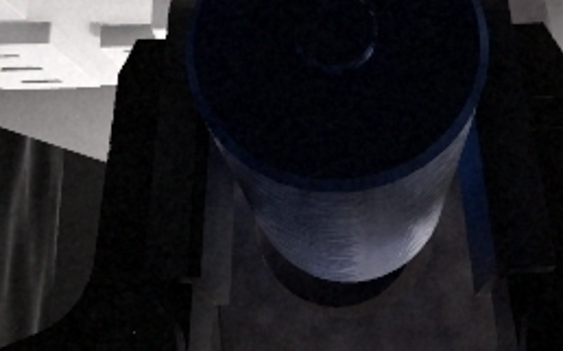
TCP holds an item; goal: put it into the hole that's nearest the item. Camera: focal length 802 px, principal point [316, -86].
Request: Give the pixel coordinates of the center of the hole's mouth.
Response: [345, 217]
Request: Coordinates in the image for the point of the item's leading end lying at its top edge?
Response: [346, 86]
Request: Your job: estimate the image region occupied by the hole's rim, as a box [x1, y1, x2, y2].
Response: [255, 124, 435, 317]
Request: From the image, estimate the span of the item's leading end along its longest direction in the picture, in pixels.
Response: 196
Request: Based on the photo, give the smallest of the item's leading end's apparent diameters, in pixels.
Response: 192
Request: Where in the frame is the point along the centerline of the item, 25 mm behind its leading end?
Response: [343, 133]
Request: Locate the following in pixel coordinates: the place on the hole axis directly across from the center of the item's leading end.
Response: [355, 218]
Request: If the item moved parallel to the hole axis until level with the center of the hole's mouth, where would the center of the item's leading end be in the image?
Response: [338, 181]
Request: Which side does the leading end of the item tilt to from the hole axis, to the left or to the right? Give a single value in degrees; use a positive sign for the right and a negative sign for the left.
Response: 7
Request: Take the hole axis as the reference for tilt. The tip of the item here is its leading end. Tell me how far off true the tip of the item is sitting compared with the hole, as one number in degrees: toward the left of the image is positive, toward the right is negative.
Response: -7°
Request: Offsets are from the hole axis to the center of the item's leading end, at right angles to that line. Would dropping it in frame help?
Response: Yes
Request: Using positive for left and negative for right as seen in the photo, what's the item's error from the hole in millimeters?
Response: +1.3 mm
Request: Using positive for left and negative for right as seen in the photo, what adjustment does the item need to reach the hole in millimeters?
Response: -1.3 mm
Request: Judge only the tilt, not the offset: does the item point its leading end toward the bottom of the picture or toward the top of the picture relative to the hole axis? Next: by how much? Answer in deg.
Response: 12 degrees down
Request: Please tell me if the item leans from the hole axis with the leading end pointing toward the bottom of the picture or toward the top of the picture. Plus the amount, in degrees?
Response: 12 degrees down
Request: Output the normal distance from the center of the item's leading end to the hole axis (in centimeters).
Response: 0.65
